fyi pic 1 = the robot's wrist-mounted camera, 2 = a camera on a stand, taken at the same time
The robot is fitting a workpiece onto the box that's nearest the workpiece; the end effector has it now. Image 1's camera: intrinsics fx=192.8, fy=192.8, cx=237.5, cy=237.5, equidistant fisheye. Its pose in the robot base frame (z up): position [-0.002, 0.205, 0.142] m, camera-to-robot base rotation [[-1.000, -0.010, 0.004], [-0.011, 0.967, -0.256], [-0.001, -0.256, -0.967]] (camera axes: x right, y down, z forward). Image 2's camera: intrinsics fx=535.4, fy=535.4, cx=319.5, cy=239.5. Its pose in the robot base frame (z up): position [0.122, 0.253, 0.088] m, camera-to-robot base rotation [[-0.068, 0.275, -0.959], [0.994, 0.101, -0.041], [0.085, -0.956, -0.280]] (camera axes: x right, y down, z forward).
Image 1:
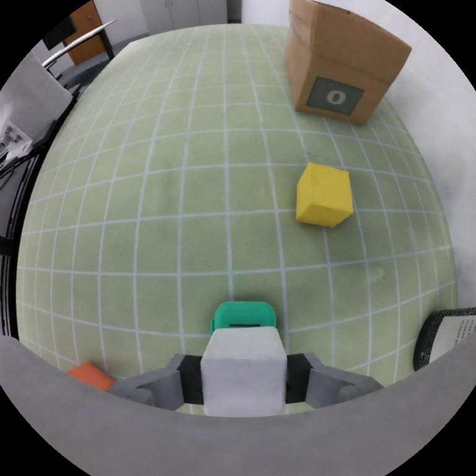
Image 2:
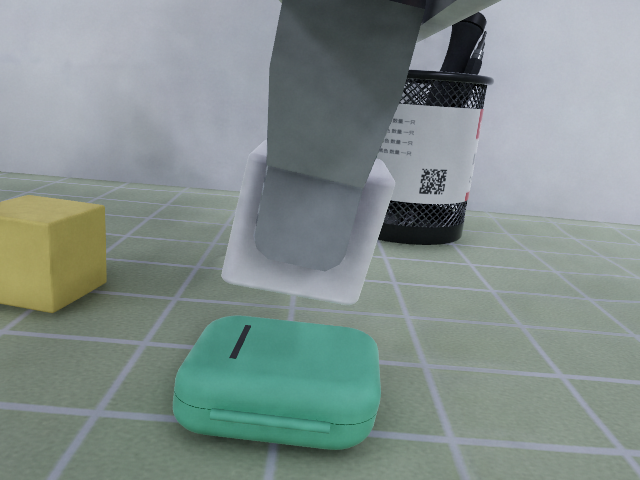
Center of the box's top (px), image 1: (244, 344)
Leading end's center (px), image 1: (245, 355)
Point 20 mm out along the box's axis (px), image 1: (246, 354)
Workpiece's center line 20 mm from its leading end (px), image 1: (246, 373)
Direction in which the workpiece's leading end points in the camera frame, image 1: [0.01, 0.17, 0.99]
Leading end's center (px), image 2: (292, 272)
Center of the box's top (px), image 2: (287, 345)
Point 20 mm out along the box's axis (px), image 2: (292, 275)
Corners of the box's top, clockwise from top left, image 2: (218, 309), (371, 326), (375, 391), (181, 369)
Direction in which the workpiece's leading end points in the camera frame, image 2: [-0.18, 0.94, 0.29]
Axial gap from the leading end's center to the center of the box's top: 20.9 mm
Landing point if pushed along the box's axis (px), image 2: (287, 346)
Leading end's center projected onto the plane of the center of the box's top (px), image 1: (244, 344)
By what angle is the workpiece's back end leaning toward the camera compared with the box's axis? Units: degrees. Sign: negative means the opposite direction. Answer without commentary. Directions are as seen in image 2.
1
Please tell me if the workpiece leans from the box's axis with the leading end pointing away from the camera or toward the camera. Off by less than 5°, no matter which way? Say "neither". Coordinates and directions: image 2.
neither
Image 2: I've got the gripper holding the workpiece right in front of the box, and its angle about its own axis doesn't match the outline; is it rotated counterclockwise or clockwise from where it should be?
It's rotated 2° counterclockwise from where it should be.
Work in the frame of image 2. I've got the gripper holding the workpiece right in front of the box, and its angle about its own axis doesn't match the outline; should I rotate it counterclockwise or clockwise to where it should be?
Rotate it 2° clockwise.
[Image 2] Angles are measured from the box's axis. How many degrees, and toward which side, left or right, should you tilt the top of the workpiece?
5 degrees, left
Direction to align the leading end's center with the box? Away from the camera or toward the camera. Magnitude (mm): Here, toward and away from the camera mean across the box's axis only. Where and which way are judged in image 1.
0.1 mm toward
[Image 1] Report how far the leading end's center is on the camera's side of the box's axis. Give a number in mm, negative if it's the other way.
-0.1
